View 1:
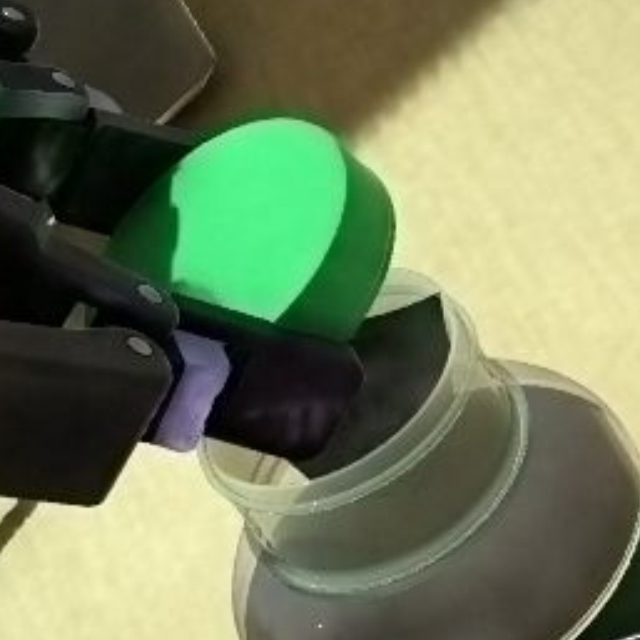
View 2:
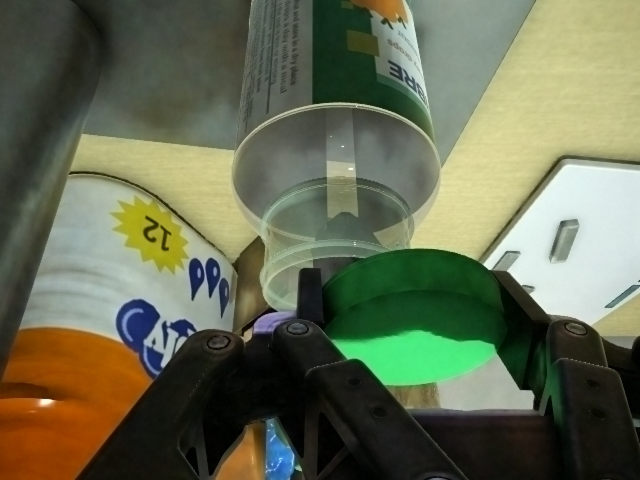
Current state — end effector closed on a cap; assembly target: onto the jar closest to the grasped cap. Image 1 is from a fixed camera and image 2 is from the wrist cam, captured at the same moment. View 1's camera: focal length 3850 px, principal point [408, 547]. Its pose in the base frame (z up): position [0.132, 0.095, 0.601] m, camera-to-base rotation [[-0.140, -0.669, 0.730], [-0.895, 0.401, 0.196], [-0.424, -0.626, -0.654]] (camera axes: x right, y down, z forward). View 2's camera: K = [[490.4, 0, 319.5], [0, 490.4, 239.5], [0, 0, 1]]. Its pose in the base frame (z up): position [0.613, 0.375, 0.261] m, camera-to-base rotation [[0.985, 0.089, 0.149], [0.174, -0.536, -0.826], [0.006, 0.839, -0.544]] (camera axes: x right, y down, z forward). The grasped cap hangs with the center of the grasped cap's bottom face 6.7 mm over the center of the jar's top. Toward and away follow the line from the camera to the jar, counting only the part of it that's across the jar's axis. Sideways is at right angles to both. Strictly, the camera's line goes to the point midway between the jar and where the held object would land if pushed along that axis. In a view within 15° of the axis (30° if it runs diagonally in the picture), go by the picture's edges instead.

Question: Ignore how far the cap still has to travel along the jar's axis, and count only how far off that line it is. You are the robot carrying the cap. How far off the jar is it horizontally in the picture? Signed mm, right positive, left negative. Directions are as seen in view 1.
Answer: -1.6 mm
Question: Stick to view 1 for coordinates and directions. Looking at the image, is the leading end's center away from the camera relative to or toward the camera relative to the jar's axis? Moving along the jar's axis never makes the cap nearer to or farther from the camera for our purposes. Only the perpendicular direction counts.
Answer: Away
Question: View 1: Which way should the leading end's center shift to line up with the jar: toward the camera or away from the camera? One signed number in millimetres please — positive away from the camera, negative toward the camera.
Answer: -21.9
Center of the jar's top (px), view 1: [323, 375]
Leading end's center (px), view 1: [257, 292]
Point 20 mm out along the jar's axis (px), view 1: [272, 298]
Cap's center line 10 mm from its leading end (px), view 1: [224, 259]
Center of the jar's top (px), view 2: [338, 294]
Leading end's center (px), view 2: [406, 307]
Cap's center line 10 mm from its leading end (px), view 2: [409, 334]
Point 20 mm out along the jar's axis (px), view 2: [340, 351]
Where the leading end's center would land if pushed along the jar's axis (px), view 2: [404, 289]
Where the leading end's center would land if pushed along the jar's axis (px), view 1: [274, 317]
